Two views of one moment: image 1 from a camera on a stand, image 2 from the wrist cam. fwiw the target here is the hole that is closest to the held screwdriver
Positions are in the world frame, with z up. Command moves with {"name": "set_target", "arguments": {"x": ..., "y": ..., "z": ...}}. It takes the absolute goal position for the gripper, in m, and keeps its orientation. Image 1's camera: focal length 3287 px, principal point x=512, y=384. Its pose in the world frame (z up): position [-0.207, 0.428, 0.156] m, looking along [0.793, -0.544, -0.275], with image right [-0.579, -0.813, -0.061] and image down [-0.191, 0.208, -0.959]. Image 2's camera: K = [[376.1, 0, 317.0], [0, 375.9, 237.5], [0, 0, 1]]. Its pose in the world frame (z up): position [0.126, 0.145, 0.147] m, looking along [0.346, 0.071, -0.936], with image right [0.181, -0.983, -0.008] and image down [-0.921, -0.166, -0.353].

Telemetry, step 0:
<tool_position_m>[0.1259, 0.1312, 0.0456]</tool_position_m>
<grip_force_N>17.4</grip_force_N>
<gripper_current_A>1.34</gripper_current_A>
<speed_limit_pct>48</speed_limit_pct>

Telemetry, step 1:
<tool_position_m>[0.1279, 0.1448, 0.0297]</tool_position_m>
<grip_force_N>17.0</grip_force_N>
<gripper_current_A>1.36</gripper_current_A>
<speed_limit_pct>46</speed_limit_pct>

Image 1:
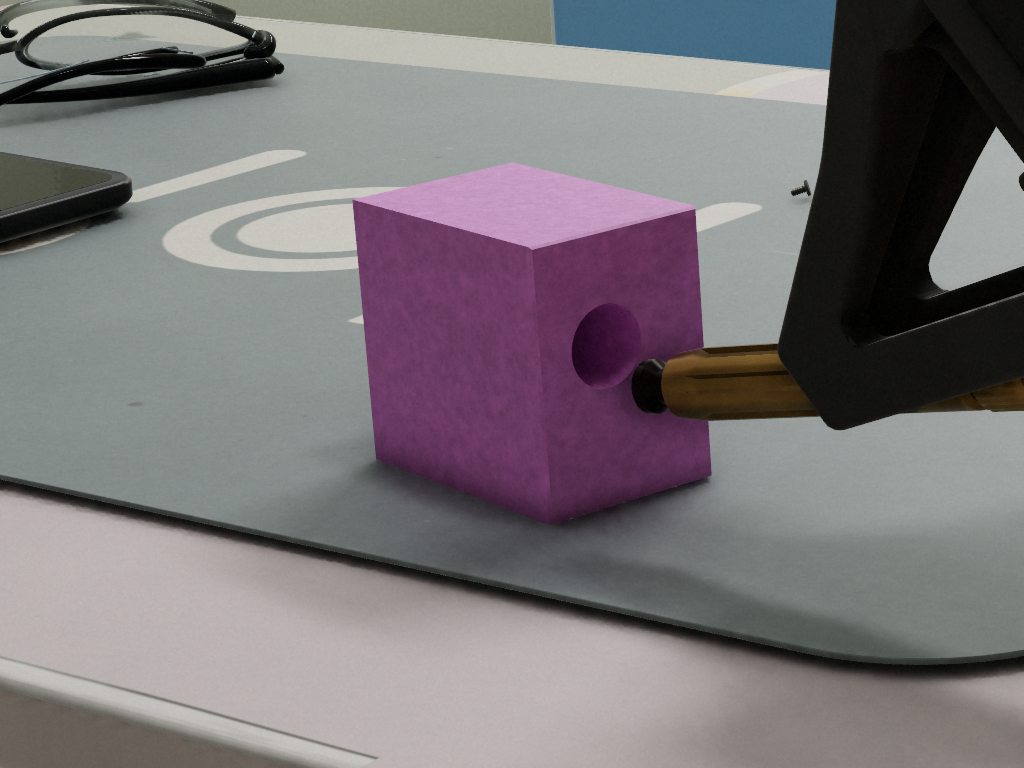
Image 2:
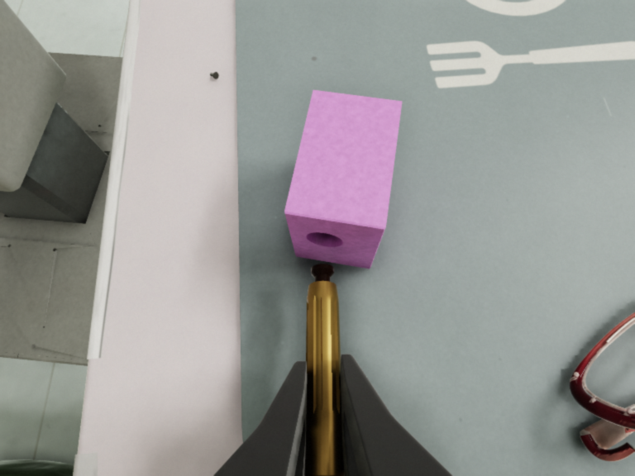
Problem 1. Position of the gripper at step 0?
[0.1259, 0.1312, 0.0456]
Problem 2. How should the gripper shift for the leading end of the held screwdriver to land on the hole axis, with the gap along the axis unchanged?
{"name": "set_target", "arguments": {"x": 0.1279, "y": 0.1456, "z": 0.0344}}
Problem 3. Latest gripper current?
1.36 A
